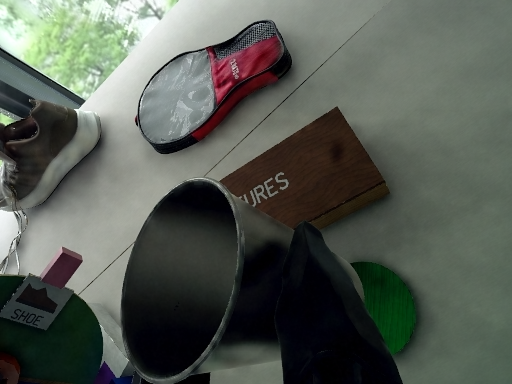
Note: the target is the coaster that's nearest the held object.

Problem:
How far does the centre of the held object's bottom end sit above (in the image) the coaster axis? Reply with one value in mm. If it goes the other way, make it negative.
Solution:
-4
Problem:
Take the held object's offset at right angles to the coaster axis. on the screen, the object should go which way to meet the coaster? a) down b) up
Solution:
b
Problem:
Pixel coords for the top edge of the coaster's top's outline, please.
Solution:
(358, 261)
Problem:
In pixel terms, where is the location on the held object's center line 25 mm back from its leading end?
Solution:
(287, 293)
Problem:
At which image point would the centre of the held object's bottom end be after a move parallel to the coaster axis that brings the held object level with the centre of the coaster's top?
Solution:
(383, 312)
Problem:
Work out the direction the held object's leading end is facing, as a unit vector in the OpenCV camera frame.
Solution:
[0.68, 0.33, 0.65]
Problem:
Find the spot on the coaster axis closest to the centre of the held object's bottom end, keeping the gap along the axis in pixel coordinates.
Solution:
(288, 292)
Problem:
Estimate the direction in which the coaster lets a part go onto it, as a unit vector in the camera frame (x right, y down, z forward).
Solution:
[0.48, 0.33, 0.81]
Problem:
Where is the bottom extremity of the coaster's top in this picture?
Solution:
(370, 360)
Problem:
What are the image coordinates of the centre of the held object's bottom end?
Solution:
(320, 300)
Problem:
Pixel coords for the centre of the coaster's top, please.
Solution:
(364, 308)
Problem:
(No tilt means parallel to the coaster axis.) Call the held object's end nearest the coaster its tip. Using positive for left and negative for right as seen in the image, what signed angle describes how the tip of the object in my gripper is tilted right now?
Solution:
-15°
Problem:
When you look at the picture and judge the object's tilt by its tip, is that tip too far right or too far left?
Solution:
The tip is too far right.
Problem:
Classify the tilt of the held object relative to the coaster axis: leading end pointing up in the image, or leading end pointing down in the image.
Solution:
down
